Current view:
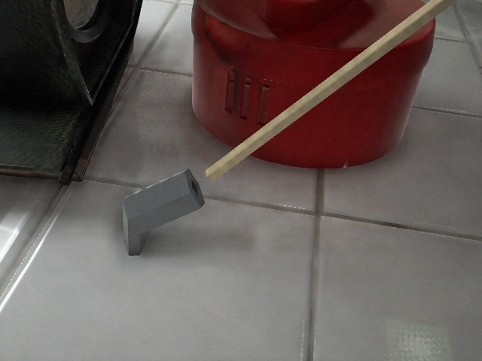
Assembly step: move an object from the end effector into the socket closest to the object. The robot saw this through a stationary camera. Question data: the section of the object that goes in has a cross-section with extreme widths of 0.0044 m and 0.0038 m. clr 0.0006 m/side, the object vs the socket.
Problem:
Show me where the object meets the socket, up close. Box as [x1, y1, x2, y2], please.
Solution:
[150, 110, 290, 250]
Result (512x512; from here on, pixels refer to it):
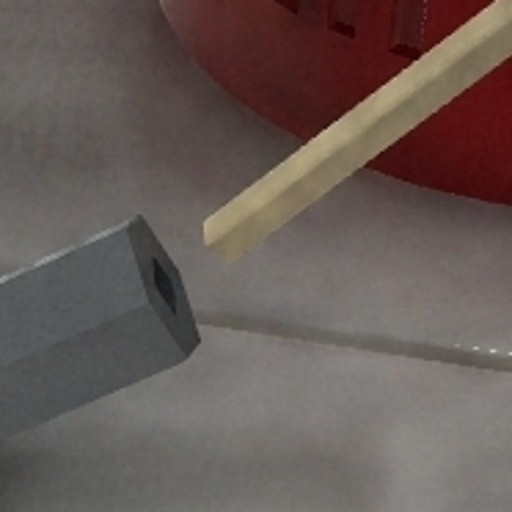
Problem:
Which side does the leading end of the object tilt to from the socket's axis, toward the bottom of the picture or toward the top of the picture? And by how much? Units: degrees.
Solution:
12° down
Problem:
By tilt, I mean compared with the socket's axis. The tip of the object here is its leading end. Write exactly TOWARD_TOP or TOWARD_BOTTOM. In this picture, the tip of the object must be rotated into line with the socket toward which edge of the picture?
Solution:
TOWARD_TOP
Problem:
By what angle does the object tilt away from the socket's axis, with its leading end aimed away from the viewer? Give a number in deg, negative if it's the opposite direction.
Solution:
9
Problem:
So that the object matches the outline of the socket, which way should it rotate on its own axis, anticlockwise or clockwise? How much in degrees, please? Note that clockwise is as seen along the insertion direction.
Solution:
Unclear from this view: probably between 8° clockwise and 22° anticlockwise. A closer look or another angle would help.
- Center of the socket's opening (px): (164, 286)
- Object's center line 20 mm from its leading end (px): (367, 129)
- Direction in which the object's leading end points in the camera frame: [-0.76, 0.56, 0.32]
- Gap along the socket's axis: 6.9 mm
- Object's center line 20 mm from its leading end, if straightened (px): (395, 164)
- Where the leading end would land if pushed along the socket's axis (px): (155, 269)
